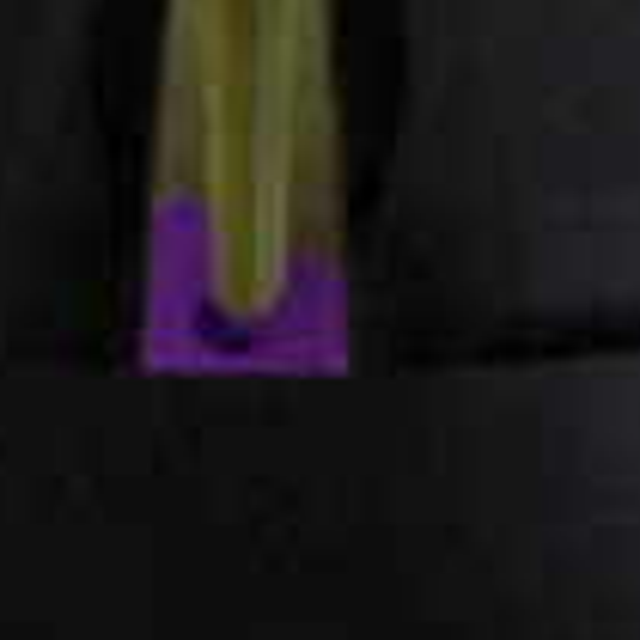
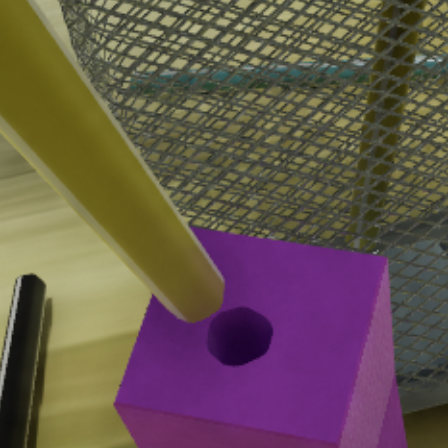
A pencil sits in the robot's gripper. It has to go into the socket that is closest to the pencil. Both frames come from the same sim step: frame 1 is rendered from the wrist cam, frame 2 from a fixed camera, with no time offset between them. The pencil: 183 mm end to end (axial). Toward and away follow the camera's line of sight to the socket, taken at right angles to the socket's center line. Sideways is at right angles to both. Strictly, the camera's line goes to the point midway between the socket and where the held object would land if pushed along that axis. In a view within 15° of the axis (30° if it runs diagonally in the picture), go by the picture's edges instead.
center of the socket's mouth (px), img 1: [231, 322]
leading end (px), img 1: [247, 291]
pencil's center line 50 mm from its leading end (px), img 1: [248, 45]
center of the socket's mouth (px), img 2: [239, 336]
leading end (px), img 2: [194, 291]
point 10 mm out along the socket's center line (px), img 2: [226, 295]
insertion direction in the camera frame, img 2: [0.10, 0.43, 0.90]
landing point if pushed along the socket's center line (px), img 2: [214, 348]
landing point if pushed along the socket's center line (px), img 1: [261, 317]

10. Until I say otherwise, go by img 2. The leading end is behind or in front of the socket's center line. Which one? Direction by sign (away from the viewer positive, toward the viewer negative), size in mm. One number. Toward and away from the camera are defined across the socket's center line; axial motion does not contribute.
-0.6

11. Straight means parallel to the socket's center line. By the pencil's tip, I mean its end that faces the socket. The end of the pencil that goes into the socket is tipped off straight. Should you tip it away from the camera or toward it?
toward

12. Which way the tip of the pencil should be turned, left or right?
It should be turned to the left.

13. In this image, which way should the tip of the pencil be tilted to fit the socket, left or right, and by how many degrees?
Left, 6 degrees

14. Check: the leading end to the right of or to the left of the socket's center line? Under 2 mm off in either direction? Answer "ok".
left
